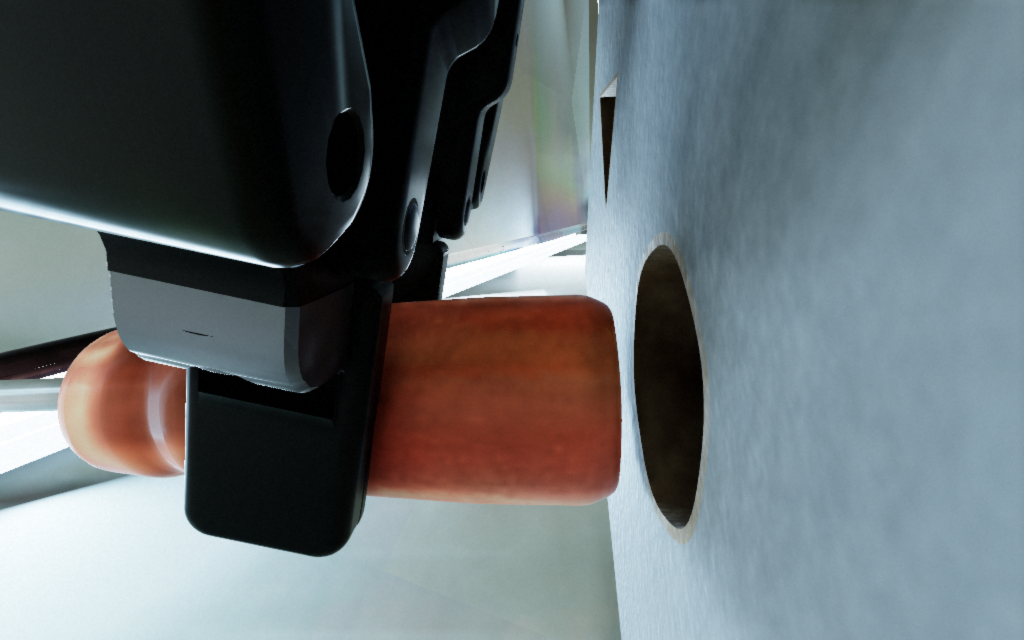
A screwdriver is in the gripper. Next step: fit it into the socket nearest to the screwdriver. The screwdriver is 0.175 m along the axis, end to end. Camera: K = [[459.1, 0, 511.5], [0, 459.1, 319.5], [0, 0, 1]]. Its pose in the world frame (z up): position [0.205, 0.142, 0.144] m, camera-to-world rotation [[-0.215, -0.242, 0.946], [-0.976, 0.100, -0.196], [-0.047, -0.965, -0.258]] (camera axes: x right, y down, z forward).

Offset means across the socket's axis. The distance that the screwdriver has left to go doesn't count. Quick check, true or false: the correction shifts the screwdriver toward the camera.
True
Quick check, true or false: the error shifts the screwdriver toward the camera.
False
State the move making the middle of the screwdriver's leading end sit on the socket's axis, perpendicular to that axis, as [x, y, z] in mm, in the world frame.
[-9.5, 2.8, 6.5]
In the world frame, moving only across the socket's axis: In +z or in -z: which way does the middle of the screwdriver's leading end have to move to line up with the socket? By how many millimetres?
6.5 mm +z
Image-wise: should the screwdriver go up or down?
Up
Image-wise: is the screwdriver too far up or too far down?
Too far down
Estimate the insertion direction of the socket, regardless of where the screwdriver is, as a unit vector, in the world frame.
[-0.29, -0.96, 0.00]
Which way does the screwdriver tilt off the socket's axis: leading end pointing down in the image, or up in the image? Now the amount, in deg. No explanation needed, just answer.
0°
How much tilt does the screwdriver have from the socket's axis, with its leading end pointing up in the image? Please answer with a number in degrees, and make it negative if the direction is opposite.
0
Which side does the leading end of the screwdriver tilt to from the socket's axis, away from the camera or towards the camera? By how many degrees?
1° towards
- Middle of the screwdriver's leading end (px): [612, 394]
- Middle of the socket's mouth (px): [658, 380]
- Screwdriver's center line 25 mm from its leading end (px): [458, 396]
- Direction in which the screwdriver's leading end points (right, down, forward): [0.99, -0.02, -0.10]
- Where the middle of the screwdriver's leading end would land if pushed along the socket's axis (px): [642, 394]
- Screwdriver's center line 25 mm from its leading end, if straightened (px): [457, 396]
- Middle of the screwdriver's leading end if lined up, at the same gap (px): [622, 381]
